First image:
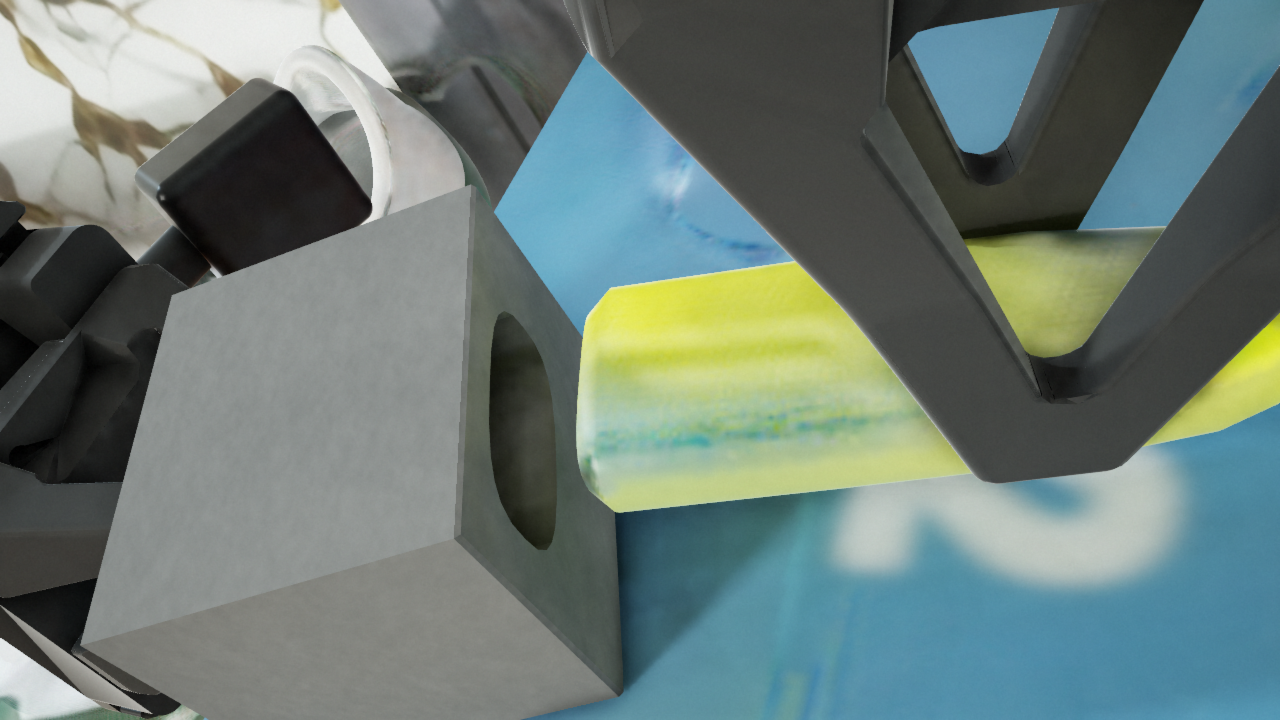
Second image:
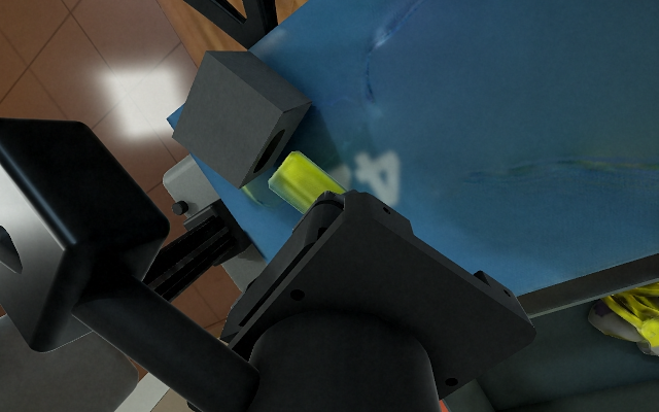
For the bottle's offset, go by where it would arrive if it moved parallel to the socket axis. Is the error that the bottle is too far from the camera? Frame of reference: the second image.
No

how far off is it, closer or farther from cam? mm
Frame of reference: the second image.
closer, 1.7 mm

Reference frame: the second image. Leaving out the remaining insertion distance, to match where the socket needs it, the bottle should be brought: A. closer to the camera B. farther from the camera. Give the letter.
B

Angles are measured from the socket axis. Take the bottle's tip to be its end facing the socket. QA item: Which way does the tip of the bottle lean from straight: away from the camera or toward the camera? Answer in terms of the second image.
The tip leans 10.8° toward the camera.

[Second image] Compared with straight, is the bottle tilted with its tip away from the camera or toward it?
It's tilted with its tip toward the camera.

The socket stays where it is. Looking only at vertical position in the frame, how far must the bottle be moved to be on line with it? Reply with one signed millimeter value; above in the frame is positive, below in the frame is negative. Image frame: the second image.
+2.9 mm

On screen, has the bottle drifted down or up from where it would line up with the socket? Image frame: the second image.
Down

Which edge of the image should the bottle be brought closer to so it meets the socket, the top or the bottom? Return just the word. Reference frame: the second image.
top
